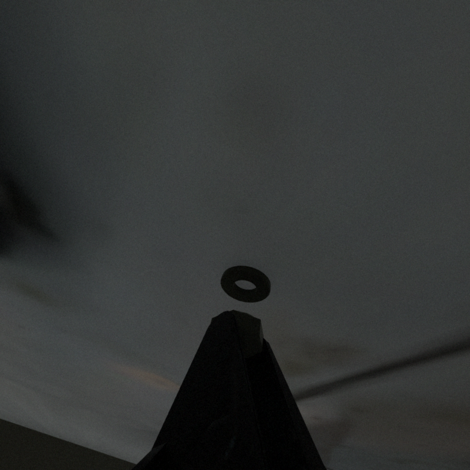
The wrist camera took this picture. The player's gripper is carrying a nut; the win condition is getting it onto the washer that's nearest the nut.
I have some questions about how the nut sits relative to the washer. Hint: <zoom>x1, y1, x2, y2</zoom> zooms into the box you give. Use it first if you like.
<zoom>190, 240, 310, 360</zoom>
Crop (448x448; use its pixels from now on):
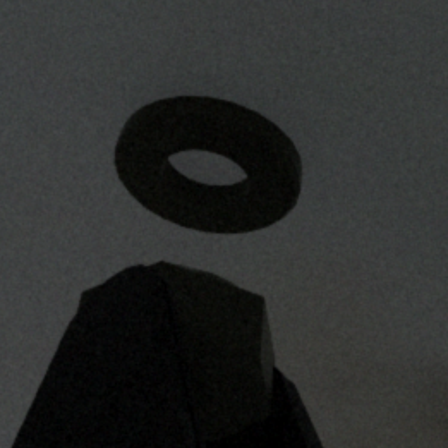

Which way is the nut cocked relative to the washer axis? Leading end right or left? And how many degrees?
Left, 3°

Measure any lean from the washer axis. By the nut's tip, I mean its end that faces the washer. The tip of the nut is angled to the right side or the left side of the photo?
It is angled to the left side.

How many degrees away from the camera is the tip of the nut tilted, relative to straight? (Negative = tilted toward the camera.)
4°

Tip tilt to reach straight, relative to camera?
4° toward the camera.

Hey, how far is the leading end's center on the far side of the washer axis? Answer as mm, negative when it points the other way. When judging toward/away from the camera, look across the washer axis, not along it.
-1.6

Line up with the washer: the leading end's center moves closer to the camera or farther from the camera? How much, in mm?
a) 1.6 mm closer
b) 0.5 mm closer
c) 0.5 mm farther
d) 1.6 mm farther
d
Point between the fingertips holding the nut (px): [185, 314]
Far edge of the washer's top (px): [193, 232]
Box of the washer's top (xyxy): [114, 115, 300, 236]
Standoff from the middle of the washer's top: 14.3 mm
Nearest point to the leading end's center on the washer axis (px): [172, 323]
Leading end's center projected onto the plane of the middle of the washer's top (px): [212, 170]
